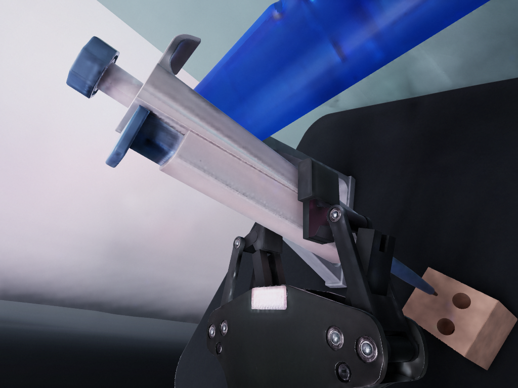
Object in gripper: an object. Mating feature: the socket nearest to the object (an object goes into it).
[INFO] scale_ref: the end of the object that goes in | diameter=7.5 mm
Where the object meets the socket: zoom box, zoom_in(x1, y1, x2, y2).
zoom_in(400, 240, 500, 340)
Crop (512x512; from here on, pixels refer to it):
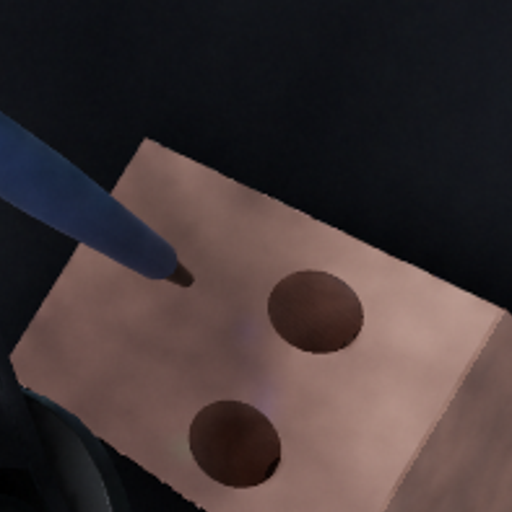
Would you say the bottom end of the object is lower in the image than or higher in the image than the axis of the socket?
lower
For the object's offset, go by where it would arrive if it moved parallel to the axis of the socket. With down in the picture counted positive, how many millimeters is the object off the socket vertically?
2.5 mm
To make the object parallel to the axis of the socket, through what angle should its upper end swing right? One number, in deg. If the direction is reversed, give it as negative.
1
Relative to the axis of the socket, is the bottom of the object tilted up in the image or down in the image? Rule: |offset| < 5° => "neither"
neither
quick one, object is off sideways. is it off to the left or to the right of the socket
to the left
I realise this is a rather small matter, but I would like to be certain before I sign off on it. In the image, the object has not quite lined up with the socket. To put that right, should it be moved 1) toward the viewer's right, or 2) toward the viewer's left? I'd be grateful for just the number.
1
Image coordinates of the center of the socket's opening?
(314, 311)
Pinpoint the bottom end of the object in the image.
(184, 278)
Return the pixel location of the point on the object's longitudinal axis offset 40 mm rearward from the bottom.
(41, 183)
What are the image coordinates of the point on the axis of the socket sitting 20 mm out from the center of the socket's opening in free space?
(258, 265)
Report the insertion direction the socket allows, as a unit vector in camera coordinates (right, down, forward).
[0.73, 0.50, 0.47]
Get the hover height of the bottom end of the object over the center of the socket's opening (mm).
29.6 mm
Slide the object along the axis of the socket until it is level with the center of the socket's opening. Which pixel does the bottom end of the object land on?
(271, 344)
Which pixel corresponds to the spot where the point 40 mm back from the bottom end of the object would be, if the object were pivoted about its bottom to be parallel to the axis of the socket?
(46, 173)
